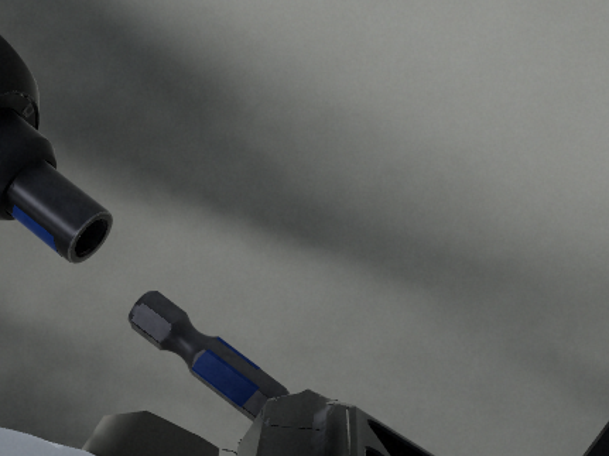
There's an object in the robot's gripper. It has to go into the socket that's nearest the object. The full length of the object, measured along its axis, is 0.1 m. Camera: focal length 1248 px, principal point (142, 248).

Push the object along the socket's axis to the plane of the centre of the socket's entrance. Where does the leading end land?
(70, 249)

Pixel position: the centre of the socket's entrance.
(91, 238)

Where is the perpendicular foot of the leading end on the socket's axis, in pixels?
(158, 292)

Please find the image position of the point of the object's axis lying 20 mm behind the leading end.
(243, 385)

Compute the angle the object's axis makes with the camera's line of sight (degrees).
75.1°

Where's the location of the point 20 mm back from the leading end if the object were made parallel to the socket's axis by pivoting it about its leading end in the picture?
(238, 386)

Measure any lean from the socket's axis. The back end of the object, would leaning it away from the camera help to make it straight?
No

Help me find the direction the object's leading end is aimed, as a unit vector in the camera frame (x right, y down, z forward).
[-0.77, -0.57, 0.28]

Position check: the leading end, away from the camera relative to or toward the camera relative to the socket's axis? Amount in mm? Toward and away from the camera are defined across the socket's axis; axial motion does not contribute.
toward, 3 mm

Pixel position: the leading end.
(139, 305)

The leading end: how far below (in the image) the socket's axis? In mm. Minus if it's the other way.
3

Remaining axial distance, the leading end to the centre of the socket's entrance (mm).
15 mm

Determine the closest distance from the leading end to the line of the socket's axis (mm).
5 mm
